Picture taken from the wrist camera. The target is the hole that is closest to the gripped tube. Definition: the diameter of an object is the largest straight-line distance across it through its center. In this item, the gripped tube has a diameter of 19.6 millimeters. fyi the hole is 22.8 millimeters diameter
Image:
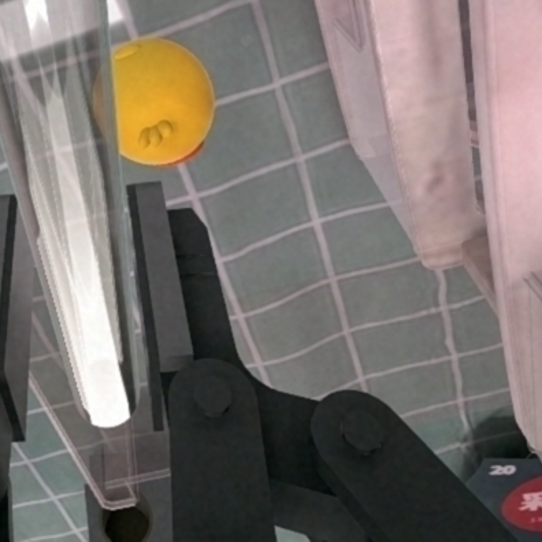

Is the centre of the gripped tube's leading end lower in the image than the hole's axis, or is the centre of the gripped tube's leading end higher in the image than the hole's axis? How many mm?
11.5 mm lower
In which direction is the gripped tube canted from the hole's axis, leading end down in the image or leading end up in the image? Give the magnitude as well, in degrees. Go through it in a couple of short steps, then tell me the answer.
Leading end at (106, 391)
50 mm back along its center line: (93, 319)
If it were straight, that would be at (94, 308)
The difference has a component of 11.3 px down in the image
At about 4.01 px/mm, that's 11.3 / 4.01 = 2.8 mm
Its back end leans asin(2.8 / 50) = 3° that way, so its leading end points up in the image
Answer: 3° up
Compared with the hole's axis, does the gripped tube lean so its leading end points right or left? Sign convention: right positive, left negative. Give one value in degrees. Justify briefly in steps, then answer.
Leading end at (106, 391)
50 mm back along its center line: (93, 319)
If it were straight, that would be at (94, 308)
The difference has a component of 0.5 px left
At about 4.18 px/mm, that's 0.5 / 4.18 = 0.1 mm
Its back end leans asin(0.1 / 50) = 0° that way
Answer: 0
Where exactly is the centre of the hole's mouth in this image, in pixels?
(125, 518)
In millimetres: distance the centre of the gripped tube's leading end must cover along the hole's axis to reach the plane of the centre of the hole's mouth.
Can't tell exactly when looking along the axis: probably 161 to 201 mm. A look from the side would settle it.
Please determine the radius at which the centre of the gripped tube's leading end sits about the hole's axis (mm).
11.7
